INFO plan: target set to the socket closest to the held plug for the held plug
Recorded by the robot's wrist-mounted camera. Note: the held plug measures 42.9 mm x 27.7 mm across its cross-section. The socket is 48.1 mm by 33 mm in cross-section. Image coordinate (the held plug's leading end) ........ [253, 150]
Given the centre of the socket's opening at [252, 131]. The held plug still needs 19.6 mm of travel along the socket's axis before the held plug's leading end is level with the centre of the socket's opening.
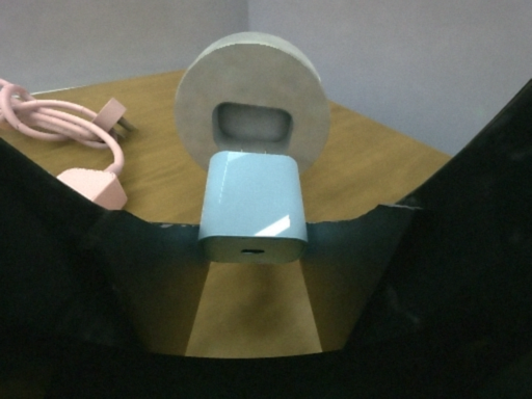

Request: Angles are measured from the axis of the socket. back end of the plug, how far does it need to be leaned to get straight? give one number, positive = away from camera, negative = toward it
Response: -10°
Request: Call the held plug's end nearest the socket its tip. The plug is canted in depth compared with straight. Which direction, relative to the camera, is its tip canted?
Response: Toward the camera
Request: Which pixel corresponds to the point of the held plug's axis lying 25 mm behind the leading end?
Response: [253, 186]
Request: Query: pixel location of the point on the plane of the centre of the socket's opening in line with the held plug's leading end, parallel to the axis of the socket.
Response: [255, 132]
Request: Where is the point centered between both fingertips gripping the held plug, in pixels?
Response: [253, 220]
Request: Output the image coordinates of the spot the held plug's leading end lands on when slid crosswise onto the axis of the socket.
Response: [249, 149]
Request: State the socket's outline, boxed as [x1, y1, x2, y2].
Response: [212, 101, 293, 157]
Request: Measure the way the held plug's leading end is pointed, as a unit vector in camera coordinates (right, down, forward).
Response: [-0.03, -0.82, 0.57]
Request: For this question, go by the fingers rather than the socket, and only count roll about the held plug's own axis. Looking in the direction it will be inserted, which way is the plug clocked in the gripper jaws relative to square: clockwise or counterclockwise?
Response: Clockwise
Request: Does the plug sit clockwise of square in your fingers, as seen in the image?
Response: Yes
